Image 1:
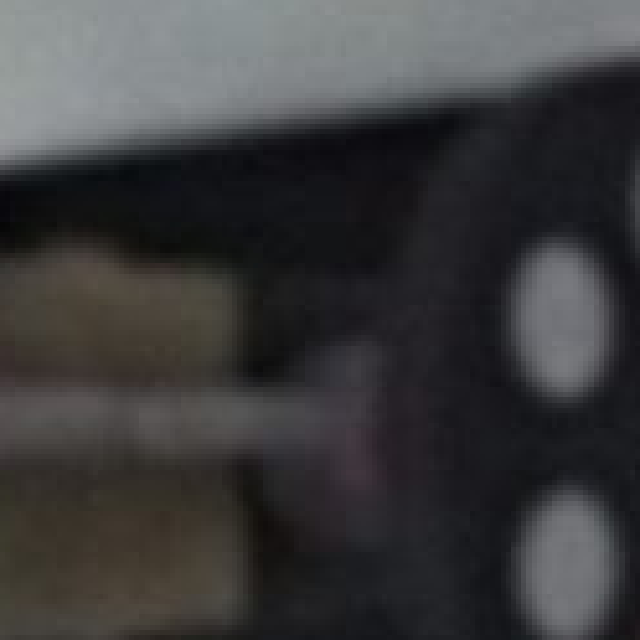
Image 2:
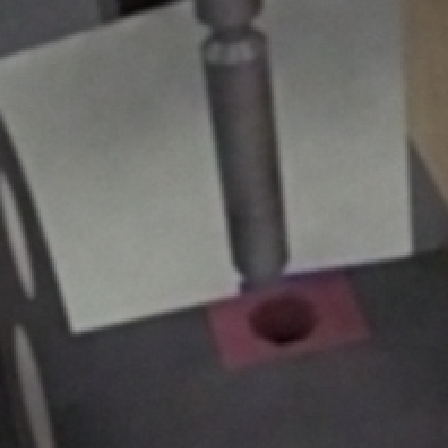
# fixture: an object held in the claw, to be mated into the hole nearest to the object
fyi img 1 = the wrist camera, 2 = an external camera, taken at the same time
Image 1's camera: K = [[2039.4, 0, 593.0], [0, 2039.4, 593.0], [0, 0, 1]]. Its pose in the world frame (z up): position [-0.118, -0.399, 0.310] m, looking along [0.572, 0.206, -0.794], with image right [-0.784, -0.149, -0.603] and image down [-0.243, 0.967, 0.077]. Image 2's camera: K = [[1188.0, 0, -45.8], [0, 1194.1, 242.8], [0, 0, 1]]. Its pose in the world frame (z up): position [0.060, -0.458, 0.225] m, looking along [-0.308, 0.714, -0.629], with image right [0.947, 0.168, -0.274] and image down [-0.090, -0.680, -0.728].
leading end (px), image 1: (339, 422)
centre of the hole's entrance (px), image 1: (381, 445)
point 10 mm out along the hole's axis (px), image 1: (324, 447)
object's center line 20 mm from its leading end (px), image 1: (212, 422)
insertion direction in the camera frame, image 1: [0.60, -0.08, 0.79]
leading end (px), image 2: (263, 281)
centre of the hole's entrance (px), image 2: (284, 318)
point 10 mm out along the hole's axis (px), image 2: (275, 255)
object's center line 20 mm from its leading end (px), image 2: (244, 135)
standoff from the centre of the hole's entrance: 9.4 mm
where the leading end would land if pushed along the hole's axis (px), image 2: (272, 340)
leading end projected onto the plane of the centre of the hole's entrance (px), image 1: (392, 421)
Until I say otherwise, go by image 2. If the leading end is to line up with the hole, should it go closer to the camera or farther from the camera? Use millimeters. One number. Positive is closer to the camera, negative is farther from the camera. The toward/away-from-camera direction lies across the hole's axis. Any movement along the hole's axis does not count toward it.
-3.2
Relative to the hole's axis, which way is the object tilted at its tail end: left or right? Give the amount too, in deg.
1 degree right
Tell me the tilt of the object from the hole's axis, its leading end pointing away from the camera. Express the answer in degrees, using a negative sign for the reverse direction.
0
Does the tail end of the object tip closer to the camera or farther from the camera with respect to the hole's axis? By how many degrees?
0 degrees
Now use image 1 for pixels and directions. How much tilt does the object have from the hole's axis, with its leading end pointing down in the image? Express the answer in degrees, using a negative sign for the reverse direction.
1
